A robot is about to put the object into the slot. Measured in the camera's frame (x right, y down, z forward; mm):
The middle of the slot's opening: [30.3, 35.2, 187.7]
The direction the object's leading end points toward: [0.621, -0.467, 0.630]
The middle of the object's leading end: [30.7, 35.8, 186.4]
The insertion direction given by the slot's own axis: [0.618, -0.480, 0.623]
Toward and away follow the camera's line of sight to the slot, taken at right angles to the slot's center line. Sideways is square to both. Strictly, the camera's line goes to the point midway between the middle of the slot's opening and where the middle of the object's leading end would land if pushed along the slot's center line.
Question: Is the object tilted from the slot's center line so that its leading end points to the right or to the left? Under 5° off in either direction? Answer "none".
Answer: none

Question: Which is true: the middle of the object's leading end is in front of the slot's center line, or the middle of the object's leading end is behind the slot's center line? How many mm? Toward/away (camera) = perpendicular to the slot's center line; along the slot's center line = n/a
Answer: in front, 0.7 mm

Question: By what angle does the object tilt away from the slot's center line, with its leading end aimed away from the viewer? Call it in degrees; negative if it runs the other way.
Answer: +1

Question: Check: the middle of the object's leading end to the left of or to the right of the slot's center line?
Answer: right
